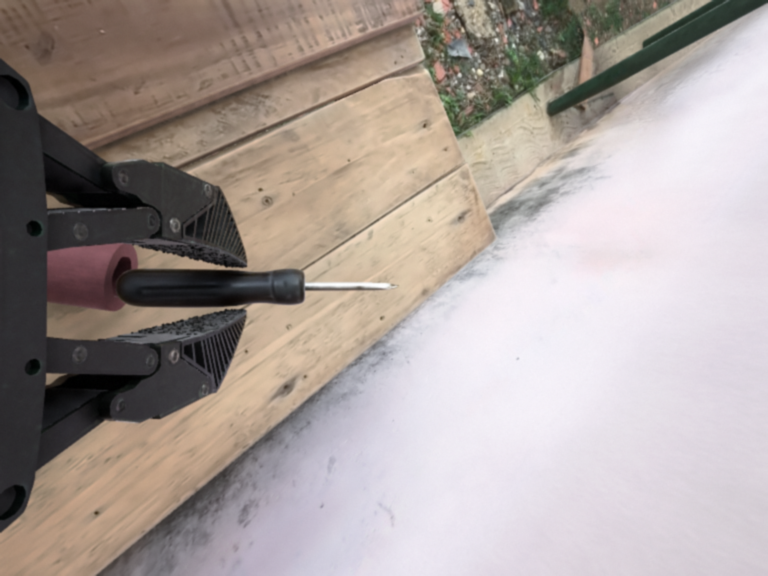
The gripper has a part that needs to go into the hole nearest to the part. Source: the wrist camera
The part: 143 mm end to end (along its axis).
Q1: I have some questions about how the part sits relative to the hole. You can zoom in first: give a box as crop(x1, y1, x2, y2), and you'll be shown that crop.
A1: crop(30, 210, 260, 440)
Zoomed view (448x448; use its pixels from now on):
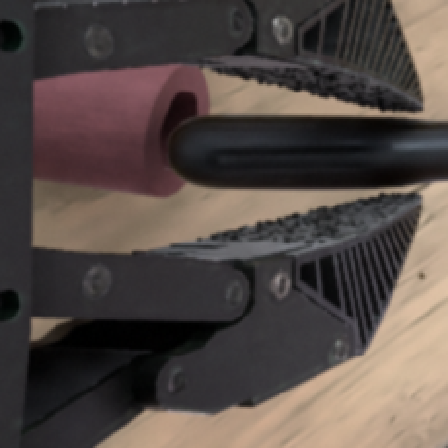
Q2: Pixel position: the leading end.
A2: (171, 150)
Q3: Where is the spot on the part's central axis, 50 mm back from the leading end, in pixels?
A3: (380, 150)
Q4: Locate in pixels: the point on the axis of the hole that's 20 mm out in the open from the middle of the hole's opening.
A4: (261, 143)
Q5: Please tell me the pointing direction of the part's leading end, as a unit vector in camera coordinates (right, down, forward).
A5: [-0.98, 0.00, -0.18]
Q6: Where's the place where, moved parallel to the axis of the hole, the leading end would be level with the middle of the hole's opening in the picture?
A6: (158, 148)
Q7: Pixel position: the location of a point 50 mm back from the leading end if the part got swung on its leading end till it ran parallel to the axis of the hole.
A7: (378, 182)
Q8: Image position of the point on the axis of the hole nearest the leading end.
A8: (191, 132)
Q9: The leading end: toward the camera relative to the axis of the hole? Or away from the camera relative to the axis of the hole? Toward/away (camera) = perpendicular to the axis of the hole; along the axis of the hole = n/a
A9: Toward
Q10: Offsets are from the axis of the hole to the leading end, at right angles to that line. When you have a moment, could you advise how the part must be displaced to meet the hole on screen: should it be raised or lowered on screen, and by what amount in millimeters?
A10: Raised, 5 mm
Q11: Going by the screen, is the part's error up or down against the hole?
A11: The error is down on the screen.
